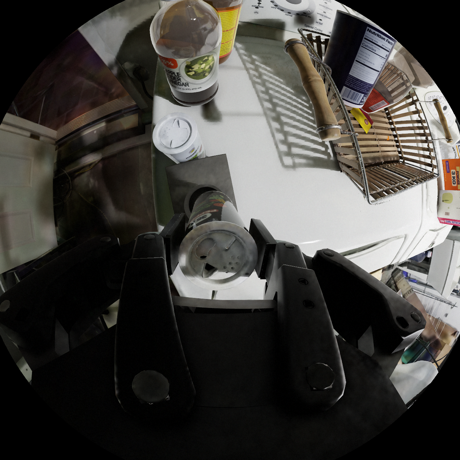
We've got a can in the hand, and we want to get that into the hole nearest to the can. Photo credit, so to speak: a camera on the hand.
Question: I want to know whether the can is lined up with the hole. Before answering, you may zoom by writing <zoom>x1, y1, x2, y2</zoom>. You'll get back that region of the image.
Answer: <zoom>150, 170, 260, 280</zoom>
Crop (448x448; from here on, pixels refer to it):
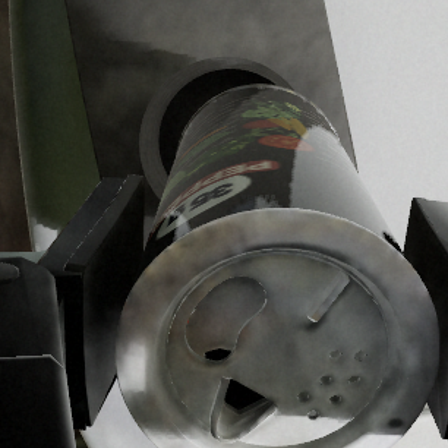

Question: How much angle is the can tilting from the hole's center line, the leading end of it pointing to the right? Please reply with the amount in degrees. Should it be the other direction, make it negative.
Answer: -1

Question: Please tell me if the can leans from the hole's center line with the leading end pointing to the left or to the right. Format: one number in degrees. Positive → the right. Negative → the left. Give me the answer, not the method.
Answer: -1

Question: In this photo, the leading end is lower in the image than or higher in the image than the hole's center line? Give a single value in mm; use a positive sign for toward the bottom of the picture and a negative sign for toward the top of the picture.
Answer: 5.5

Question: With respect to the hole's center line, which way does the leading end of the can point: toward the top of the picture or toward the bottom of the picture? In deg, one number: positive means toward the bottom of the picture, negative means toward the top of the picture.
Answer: -12

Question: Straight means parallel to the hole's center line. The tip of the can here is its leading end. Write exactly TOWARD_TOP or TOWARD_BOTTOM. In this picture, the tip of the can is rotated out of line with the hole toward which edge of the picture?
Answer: TOWARD_TOP

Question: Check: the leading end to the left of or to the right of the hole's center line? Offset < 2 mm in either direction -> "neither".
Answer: Right

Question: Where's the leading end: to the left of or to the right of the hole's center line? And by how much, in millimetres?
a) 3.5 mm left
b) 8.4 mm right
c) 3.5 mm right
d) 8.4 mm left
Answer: b

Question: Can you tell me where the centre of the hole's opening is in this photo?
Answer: (225, 143)

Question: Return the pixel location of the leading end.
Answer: (259, 166)

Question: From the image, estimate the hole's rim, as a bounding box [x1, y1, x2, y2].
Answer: [139, 56, 311, 229]

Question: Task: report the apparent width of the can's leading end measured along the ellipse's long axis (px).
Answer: 167

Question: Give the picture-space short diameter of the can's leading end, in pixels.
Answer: 159

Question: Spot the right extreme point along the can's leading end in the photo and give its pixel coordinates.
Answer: (342, 165)

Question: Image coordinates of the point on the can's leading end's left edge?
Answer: (175, 168)

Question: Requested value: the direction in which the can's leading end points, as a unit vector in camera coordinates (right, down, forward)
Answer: [-0.11, -0.37, 0.92]

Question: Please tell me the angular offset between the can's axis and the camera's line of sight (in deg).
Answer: 15

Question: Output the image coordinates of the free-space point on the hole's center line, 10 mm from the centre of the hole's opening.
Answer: (223, 144)

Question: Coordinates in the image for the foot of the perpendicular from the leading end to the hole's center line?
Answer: (224, 143)

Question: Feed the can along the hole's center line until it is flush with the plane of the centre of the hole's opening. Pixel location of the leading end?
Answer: (259, 165)
